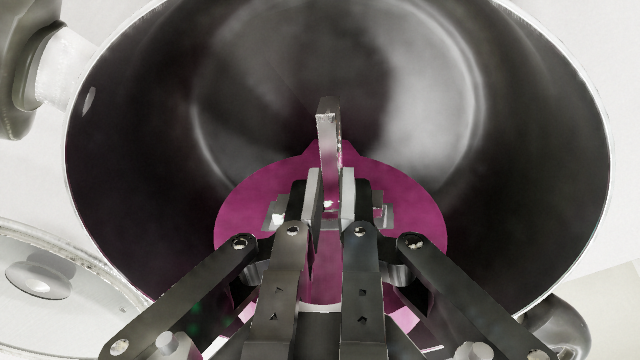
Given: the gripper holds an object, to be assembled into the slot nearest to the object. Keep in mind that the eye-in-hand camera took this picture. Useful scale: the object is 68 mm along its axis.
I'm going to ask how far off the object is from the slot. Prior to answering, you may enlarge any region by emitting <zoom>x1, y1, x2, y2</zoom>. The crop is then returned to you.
<zoom>220, 50, 440, 270</zoom>
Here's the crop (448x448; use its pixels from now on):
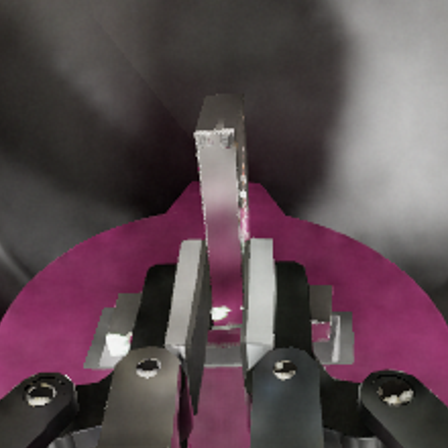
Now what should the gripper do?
Swing the object's back end 4.9° right and 6.4° farther from the camera, pivoting on its leading end. Then push it straight in.
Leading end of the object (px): (223, 330)
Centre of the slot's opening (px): (223, 339)
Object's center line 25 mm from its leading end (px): (215, 263)
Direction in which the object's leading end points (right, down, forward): [0.09, 0.70, 0.71]
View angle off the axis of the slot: 44.8°
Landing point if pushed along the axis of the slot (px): (223, 339)
